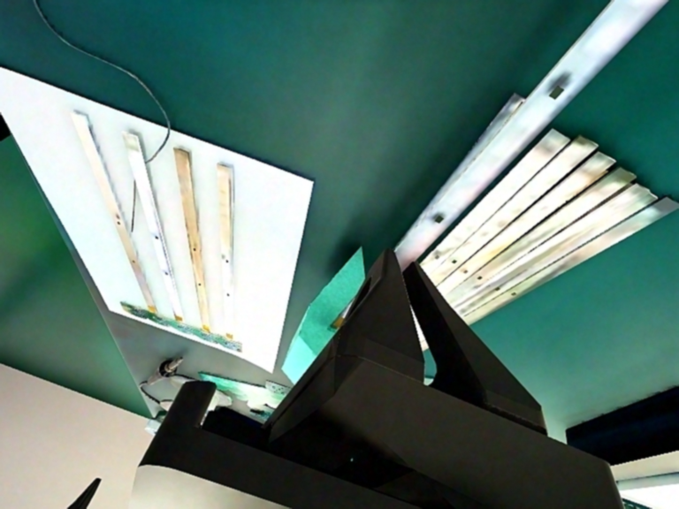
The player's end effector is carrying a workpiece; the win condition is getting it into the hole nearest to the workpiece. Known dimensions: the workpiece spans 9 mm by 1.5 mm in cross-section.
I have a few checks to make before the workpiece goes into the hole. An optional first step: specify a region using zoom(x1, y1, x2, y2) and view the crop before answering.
zoom(290, 290, 390, 390)
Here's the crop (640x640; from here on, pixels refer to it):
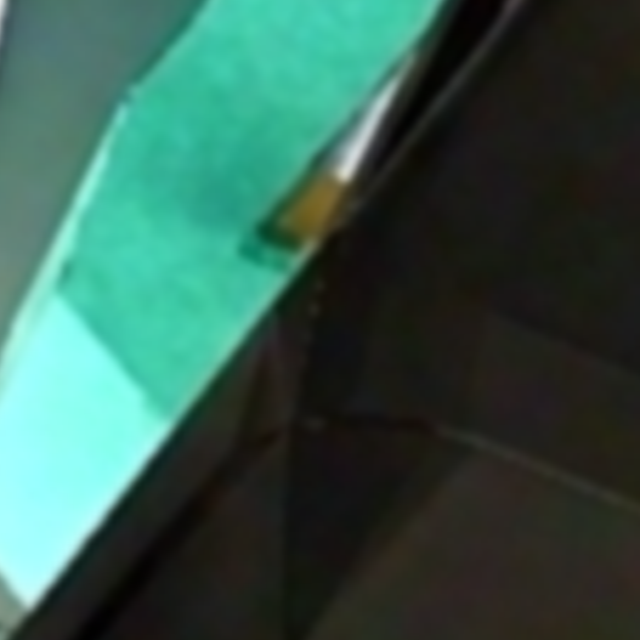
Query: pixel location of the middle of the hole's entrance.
(295, 264)
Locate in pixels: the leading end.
(303, 250)
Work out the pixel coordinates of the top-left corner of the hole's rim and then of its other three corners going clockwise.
(244, 230), (354, 273), (347, 299), (236, 255)
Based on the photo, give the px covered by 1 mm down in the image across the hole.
11.1
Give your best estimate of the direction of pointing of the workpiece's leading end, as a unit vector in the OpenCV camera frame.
[-0.39, 0.56, 0.73]
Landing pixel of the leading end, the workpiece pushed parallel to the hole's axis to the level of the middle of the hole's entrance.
(295, 261)
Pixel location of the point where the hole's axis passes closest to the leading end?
(303, 254)
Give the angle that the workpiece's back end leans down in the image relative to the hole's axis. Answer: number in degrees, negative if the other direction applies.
-1
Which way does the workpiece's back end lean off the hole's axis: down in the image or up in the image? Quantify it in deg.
Up, 1 deg
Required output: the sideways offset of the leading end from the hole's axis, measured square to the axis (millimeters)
0 mm
